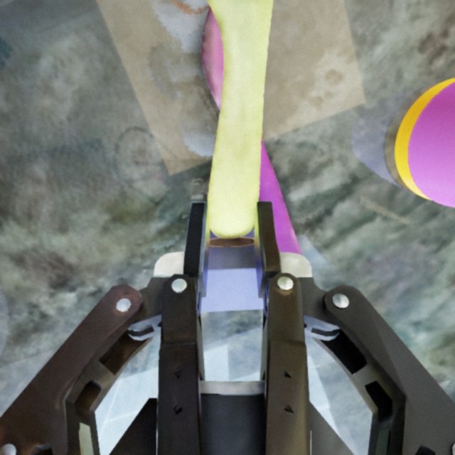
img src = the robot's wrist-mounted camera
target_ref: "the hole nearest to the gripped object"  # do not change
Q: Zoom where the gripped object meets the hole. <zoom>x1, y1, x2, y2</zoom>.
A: <zoom>110, 60, 350, 300</zoom>
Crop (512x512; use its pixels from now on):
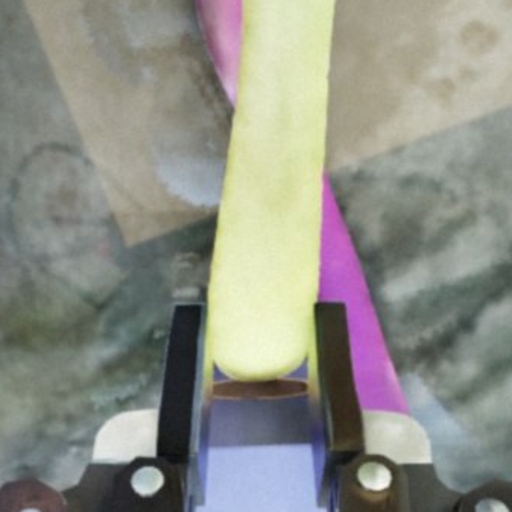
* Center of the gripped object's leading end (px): [258, 378]
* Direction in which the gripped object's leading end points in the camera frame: [-0.02, 0.61, 0.79]
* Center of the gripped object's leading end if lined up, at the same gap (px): [259, 378]
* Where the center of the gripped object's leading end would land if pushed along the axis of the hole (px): [257, 388]
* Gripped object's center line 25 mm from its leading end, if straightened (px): [264, 299]
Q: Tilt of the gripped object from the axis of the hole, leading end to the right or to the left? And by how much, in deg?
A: 1.0° right
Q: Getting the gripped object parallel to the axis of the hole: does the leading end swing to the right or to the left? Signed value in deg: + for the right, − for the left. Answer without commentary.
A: -1.0
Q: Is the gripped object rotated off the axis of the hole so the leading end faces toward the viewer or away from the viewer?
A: Away
